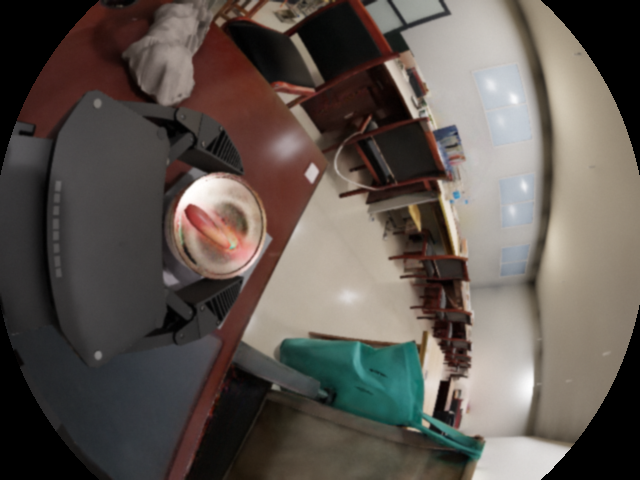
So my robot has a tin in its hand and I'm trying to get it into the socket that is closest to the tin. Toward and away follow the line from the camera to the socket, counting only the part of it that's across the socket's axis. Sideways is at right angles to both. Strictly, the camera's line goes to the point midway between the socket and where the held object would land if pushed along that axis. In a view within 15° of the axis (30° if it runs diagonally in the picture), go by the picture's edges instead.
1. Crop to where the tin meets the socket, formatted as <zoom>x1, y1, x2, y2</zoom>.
<zoom>130, 120, 330, 320</zoom>
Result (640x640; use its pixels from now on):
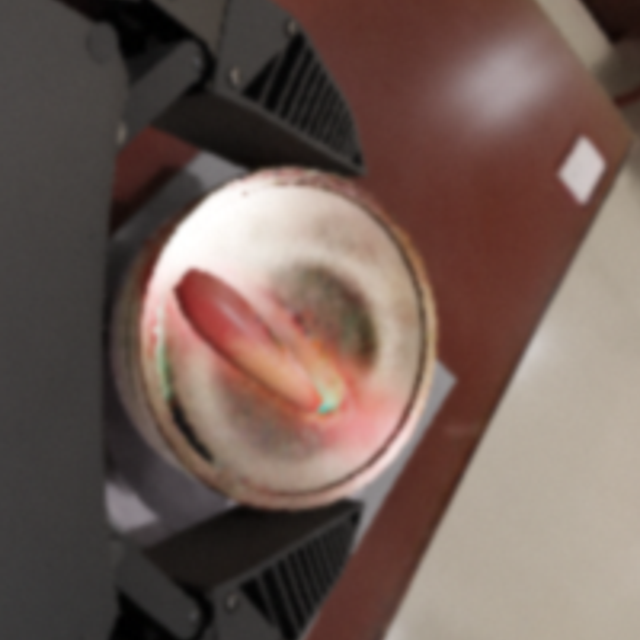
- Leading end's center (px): [248, 338]
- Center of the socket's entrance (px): [237, 398]
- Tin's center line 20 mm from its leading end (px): [280, 338]
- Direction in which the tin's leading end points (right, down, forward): [-0.79, -0.05, 0.62]
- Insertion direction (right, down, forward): [-0.77, 0.13, 0.63]
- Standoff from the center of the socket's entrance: 9 mm
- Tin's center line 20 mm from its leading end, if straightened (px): [279, 323]
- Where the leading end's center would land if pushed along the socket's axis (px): [236, 344]

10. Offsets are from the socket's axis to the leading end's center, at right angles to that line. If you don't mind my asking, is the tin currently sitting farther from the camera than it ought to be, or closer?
farther

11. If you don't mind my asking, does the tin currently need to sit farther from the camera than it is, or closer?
closer

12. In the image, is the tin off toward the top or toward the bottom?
Top
